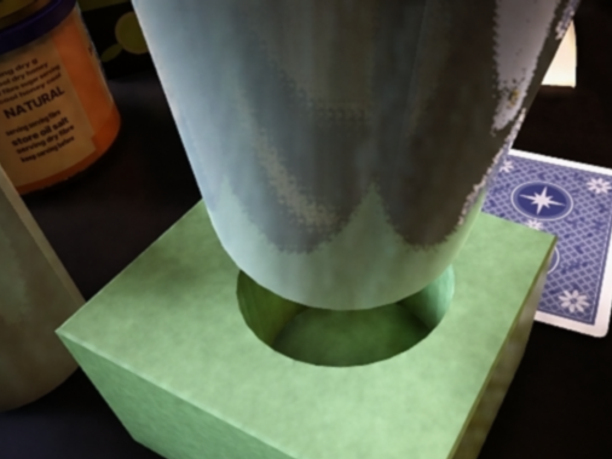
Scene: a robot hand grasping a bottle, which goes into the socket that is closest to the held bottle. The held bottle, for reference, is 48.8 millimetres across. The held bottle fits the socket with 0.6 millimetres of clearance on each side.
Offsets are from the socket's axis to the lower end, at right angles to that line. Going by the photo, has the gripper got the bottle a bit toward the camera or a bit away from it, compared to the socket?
A bit toward the camera, 6.3 mm.
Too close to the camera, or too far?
Too close.
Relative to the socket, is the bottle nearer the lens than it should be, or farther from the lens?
Nearer
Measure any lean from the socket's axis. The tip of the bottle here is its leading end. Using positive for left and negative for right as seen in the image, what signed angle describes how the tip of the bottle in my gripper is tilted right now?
4°
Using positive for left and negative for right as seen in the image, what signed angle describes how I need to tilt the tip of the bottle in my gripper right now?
-4°
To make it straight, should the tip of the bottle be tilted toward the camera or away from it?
The tip should be tilted 19° toward the camera.
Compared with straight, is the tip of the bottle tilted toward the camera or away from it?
The tip is tilted 19° away from the camera.
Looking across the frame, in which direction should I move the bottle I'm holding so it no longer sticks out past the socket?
To the left.
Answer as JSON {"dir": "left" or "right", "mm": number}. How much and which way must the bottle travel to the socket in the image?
{"dir": "left", "mm": 1.3}
